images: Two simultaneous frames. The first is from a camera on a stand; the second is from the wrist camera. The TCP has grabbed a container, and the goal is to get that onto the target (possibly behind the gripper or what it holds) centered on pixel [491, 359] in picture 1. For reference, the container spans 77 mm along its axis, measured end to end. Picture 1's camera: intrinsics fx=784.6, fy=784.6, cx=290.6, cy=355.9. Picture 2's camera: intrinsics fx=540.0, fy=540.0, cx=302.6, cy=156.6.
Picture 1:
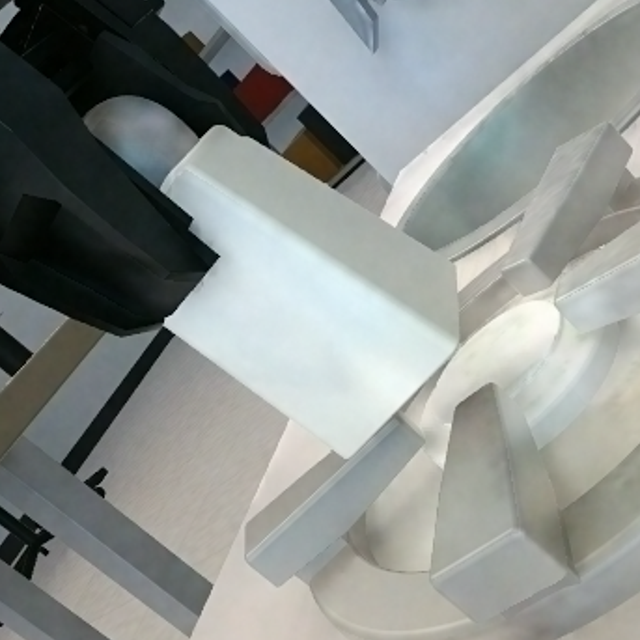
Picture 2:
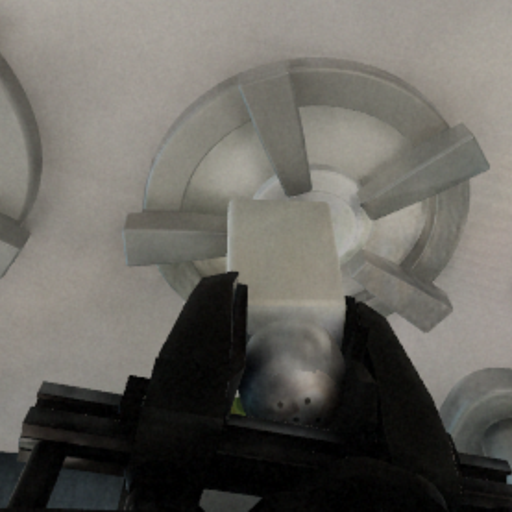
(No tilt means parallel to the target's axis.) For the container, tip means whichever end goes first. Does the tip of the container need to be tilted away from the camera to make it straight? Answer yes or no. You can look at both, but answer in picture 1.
yes
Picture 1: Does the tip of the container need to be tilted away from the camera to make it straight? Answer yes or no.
yes
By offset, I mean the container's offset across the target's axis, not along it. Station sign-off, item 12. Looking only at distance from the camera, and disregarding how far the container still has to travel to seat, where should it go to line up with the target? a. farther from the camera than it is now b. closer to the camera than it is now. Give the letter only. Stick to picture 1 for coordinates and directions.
a
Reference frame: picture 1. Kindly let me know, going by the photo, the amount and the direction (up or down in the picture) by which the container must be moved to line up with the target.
Up, 12.8 mm
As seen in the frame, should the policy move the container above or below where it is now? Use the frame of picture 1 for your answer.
Above
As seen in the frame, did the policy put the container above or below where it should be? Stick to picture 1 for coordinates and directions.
Below
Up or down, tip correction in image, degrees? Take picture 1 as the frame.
Down 9°
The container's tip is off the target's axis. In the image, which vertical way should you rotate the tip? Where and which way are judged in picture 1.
Down
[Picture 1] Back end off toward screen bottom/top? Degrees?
Toward screen bottom, 9°
